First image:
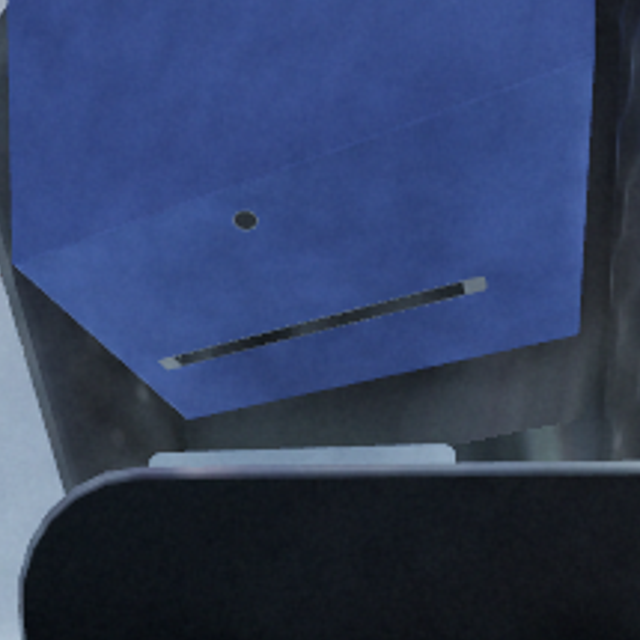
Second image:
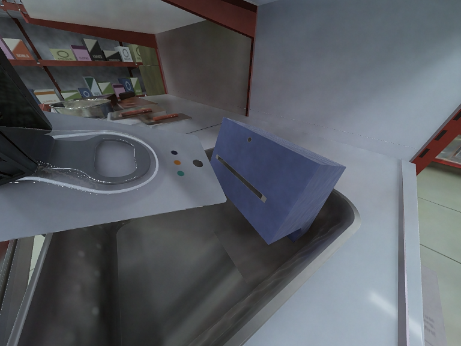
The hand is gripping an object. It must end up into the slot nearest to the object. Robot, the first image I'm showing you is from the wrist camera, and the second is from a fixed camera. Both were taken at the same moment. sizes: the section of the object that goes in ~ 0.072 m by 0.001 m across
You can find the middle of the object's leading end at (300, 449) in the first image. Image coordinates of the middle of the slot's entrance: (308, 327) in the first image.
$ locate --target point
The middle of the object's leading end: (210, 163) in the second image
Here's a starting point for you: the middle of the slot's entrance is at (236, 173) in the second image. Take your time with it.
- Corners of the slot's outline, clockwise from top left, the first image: (173, 357), (462, 281), (465, 294), (181, 365)
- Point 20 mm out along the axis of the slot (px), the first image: (309, 409)
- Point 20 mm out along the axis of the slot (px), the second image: (219, 173)
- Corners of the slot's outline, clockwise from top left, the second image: (218, 155), (262, 194), (260, 199), (217, 159)
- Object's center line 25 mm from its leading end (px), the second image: (179, 162)
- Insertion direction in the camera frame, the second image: [0.78, 0.00, 0.63]
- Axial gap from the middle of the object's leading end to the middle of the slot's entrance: 34.5 mm
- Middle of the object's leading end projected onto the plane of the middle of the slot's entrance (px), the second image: (240, 165)
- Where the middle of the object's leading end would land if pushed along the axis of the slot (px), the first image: (299, 299)

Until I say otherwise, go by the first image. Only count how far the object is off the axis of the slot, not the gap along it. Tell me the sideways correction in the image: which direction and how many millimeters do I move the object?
Right, 2.1 mm

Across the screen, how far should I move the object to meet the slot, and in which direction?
2.1 mm to the right

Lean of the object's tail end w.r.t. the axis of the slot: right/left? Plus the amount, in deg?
0°

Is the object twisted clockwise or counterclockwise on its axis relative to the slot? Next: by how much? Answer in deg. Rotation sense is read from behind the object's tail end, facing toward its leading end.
19° clockwise

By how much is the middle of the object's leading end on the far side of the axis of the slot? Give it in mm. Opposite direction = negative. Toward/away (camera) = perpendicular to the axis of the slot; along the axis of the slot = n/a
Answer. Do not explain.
-10.7

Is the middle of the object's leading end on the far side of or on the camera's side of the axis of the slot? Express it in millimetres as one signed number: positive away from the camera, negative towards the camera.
-10.7

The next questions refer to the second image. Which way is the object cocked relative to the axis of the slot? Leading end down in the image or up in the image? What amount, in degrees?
0°
